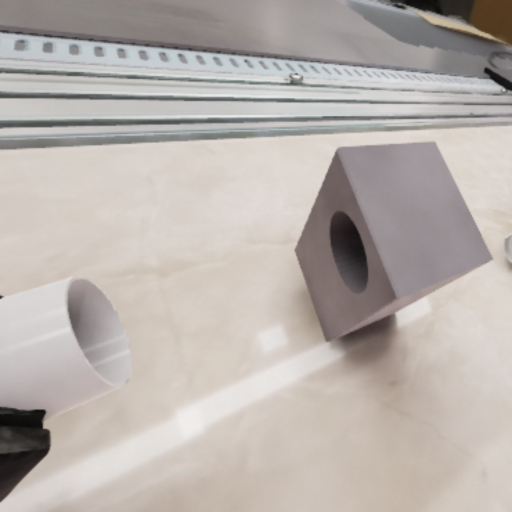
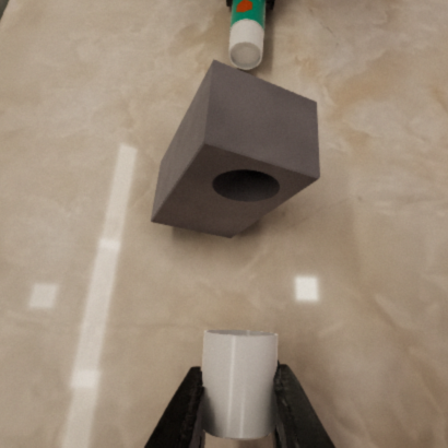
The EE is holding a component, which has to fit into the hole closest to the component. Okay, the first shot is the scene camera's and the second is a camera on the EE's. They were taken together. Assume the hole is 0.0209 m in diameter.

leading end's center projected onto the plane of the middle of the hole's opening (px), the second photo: (248, 189)
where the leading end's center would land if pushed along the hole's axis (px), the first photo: (348, 259)
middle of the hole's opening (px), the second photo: (245, 187)

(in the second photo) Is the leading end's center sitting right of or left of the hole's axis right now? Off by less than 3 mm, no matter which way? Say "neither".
neither

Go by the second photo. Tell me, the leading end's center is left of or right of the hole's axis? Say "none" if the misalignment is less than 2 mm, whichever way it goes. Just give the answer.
none

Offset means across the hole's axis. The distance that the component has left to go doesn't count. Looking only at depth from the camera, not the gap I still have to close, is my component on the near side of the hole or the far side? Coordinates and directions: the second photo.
It's on the far side.
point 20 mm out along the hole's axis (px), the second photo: (242, 249)

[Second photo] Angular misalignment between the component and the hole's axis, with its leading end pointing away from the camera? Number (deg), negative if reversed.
-8

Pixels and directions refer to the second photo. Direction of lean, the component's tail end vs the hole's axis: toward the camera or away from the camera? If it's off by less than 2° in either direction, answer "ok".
away
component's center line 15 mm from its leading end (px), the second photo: (238, 395)
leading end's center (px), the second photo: (240, 332)
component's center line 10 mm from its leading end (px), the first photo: (10, 364)

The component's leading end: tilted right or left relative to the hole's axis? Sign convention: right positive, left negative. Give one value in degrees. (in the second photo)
-1
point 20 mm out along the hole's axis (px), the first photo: (255, 278)
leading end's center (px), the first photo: (102, 330)
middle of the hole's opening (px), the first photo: (347, 253)

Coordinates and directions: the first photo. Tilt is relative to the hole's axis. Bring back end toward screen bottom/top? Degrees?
Toward screen top, 6°
